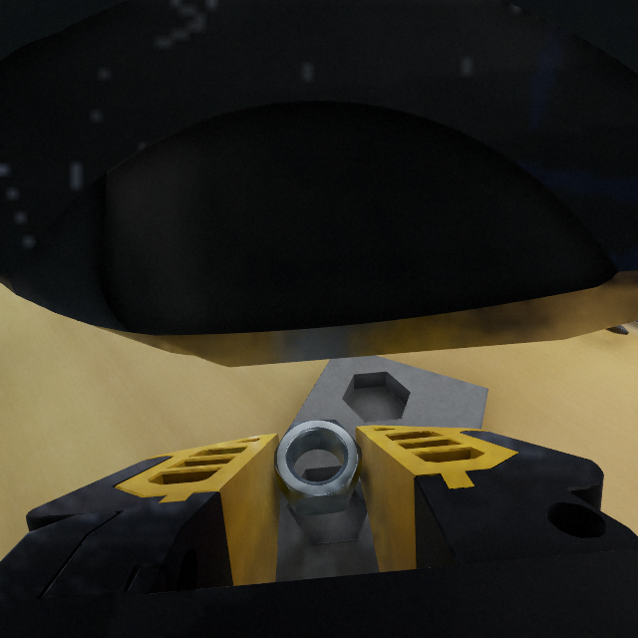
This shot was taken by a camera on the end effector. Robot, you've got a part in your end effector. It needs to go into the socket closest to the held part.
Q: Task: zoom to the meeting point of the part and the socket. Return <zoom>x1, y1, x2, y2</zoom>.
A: <zoom>220, 380, 410, 570</zoom>
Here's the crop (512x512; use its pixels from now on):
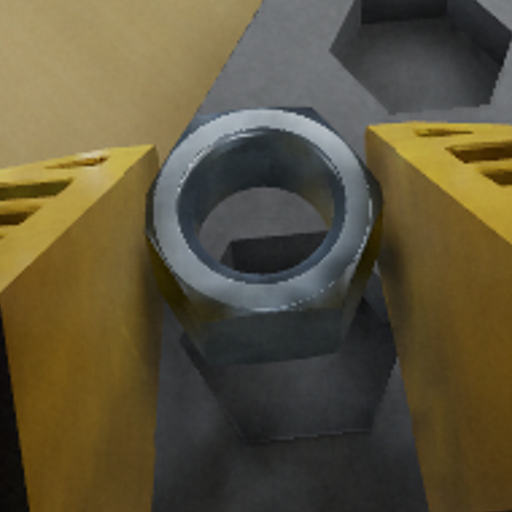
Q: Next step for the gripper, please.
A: Shift the part 3 mm right. Then guide it straight in.
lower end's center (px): (264, 256)
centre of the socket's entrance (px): (295, 328)
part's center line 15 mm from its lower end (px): (260, 182)
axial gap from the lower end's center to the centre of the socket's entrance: 18 mm
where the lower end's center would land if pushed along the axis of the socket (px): (270, 331)
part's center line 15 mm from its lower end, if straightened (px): (258, 180)
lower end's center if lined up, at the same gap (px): (292, 254)
